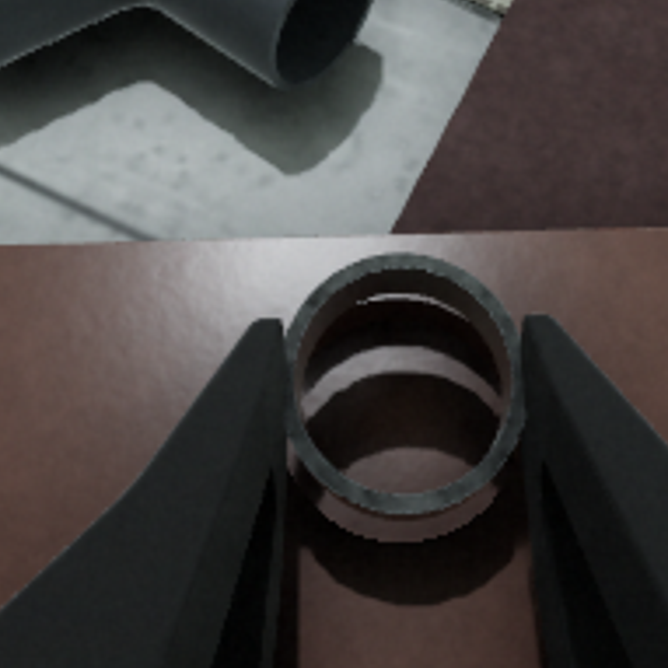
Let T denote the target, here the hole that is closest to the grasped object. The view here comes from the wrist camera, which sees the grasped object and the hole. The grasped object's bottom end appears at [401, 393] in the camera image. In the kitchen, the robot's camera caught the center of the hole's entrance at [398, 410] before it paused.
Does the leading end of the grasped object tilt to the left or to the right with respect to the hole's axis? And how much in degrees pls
0°
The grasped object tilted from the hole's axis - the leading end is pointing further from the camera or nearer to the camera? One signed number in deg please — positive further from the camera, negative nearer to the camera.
11
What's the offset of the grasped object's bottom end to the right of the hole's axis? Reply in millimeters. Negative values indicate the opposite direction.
0.2
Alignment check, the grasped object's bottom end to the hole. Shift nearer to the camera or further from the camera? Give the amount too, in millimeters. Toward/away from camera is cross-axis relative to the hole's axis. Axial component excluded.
nearer, 1.0 mm
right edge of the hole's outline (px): [521, 420]
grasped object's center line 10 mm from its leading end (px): [402, 376]
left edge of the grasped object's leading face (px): [287, 384]
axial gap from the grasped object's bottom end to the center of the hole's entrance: 2.9 mm
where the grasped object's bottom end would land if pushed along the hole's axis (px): [401, 402]
